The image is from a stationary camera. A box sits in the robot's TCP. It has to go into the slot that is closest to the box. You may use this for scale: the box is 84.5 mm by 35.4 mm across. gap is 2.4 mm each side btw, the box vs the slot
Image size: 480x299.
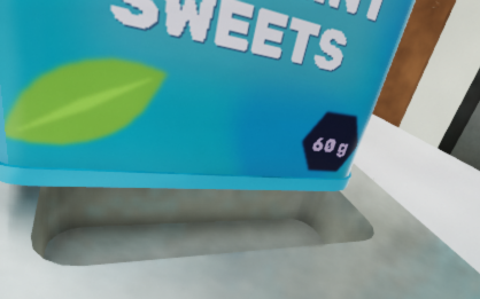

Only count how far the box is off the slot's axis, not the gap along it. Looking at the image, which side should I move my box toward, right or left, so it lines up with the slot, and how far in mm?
Right, 11.1 mm
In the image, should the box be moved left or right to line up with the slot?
Right
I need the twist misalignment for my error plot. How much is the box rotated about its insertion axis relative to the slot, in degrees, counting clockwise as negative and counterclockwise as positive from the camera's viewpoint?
-2°
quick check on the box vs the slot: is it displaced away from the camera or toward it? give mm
away from the camera, 1.3 mm
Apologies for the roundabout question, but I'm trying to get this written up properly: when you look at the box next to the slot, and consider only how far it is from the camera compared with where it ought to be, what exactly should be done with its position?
Move it closer to the camera
